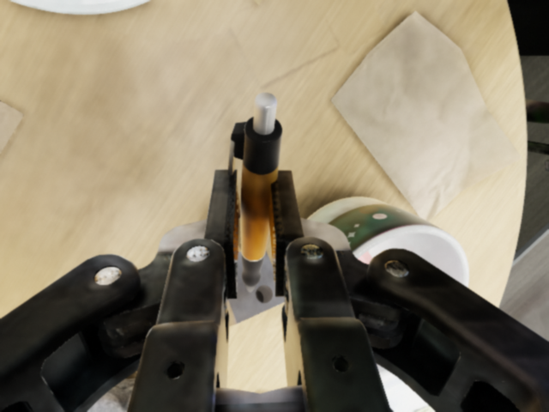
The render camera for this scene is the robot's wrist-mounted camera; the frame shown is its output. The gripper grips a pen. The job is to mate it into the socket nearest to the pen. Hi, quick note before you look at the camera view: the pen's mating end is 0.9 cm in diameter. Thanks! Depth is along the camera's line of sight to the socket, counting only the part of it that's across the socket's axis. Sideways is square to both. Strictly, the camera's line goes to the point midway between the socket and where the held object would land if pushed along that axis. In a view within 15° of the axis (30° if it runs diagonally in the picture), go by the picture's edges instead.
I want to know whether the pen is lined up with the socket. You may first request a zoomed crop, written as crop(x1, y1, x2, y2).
crop(200, 230, 300, 330)
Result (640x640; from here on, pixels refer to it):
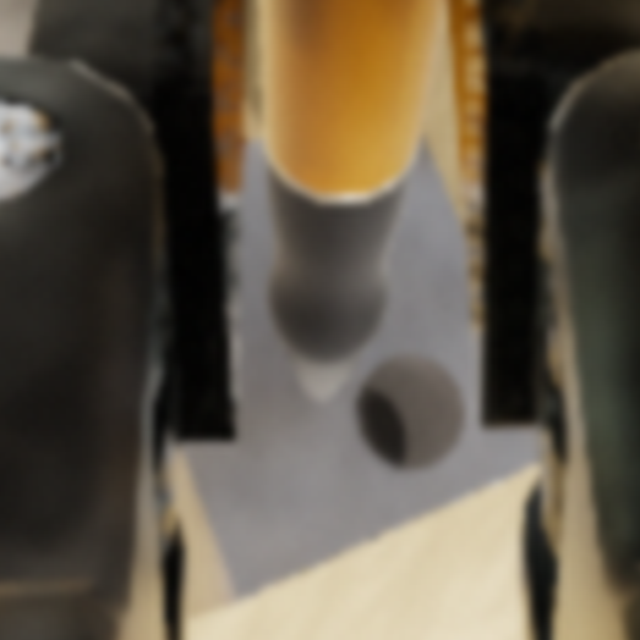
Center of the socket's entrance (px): (411, 411)
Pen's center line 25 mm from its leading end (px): (329, 279)
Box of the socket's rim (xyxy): [357, 354, 464, 469]
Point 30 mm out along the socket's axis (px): (525, 354)
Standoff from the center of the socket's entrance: 0.41 cm
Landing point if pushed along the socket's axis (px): (308, 393)
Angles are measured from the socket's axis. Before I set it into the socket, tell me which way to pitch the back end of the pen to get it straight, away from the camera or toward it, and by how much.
Away from the camera by 8°
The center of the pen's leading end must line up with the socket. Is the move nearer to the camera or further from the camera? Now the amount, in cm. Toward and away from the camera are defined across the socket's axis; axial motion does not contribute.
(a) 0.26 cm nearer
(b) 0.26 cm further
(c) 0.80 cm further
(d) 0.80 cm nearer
c
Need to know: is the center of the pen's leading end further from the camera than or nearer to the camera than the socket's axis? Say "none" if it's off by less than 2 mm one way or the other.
Nearer
